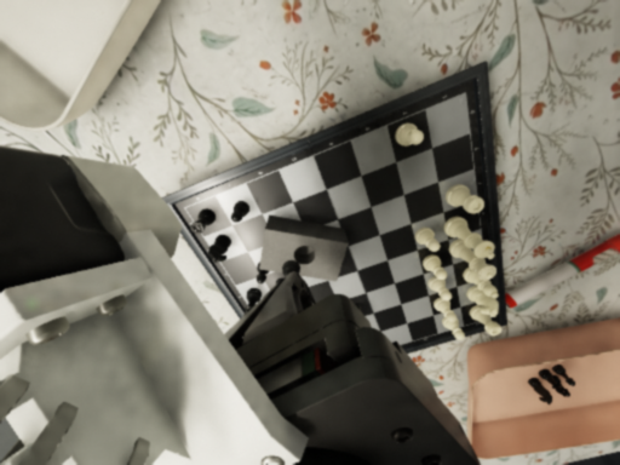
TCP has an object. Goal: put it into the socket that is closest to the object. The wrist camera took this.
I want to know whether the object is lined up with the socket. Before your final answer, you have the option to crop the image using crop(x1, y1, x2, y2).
crop(230, 180, 360, 310)
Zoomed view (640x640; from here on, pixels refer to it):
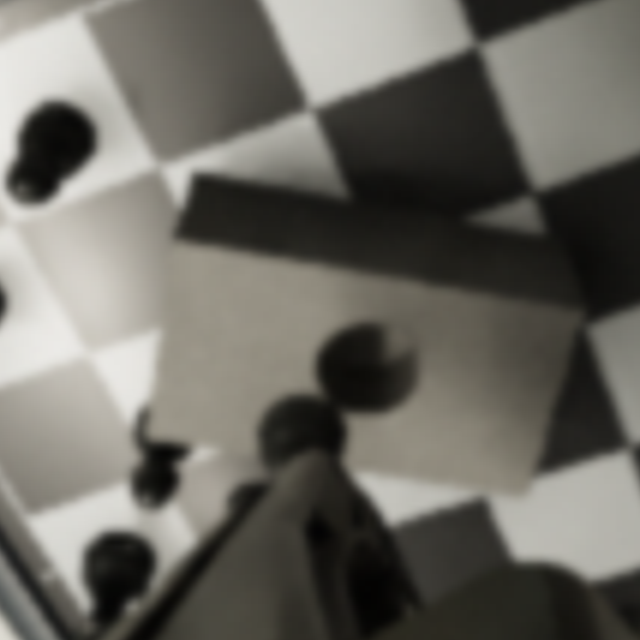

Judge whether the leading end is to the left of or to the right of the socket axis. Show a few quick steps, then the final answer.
Leading end at (303, 429), socket at (368, 369)
Gap along the axis ≈ 21.9 mm
Pushed straight in, it lands at (308, 349)
Its miss has a component of 59.7 px to the left
Scale that way ≈ 6.5 px/mm
Offset = 59.7 / 6.5 = 9.2 mm
Answer: left

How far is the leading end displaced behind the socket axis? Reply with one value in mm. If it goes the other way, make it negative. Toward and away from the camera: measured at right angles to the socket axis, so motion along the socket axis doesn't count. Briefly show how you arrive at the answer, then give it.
Leading end at (303, 429), socket at (368, 369)
Gap along the axis ≈ 21.9 mm
Pushed straight in, it lands at (308, 349)
Its miss has a component of 18.8 px toward the viewer
Scale that way ≈ 5.6 px/mm
Offset = 18.8 / 5.6 = 3.4 mm
Answer: -3.4
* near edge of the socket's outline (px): (370, 323)
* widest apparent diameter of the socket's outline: 107 px
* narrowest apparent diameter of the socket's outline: 91 px
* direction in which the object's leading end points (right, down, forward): [-0.02, -0.43, 0.90]
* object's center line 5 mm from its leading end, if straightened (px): (301, 450)
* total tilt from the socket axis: 1 deg
